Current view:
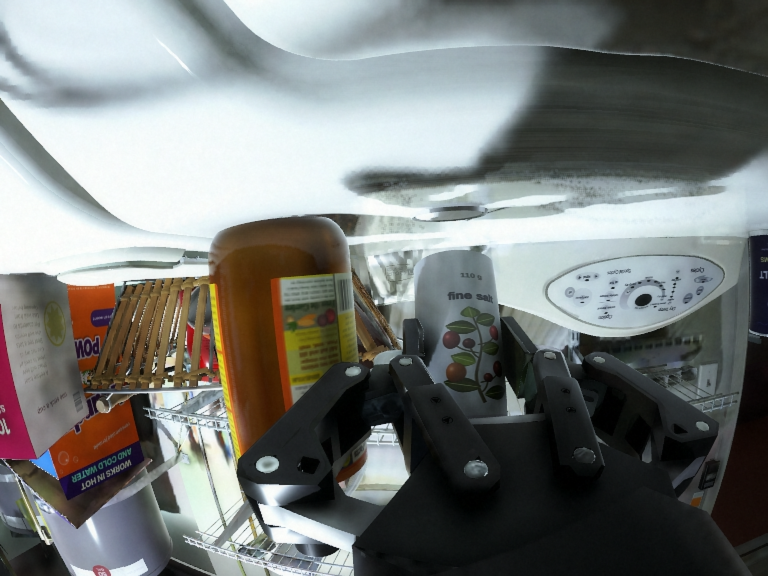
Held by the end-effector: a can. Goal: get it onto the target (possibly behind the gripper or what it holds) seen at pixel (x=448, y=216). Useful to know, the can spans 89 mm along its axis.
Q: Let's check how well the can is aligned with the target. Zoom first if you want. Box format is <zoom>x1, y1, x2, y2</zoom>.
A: <zoom>260, 130, 590, 460</zoom>
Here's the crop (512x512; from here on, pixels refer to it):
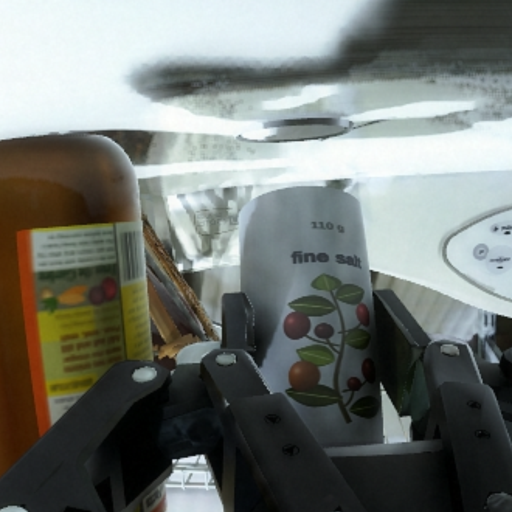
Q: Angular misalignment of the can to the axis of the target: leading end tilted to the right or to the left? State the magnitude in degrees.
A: left, 1 degree
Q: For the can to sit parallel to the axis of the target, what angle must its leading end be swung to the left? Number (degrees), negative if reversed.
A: -1
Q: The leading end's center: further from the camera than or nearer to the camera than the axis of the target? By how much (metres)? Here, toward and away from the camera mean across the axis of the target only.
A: Can't tell exactly from this view: somewhere between 0.0060 m nearer and 0.0100 m further. I'd look again from closer, or from another side.
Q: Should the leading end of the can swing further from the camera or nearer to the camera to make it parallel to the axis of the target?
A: nearer
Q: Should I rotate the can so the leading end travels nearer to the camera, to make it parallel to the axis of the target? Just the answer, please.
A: yes
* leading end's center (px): (300, 216)
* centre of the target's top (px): (293, 133)
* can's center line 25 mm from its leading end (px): (306, 289)
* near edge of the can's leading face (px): (297, 186)
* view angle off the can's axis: 64 degrees
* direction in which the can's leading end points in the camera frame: [0.00, -0.92, 0.40]
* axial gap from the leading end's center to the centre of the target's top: 0.0271 m
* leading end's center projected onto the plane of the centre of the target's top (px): (294, 133)
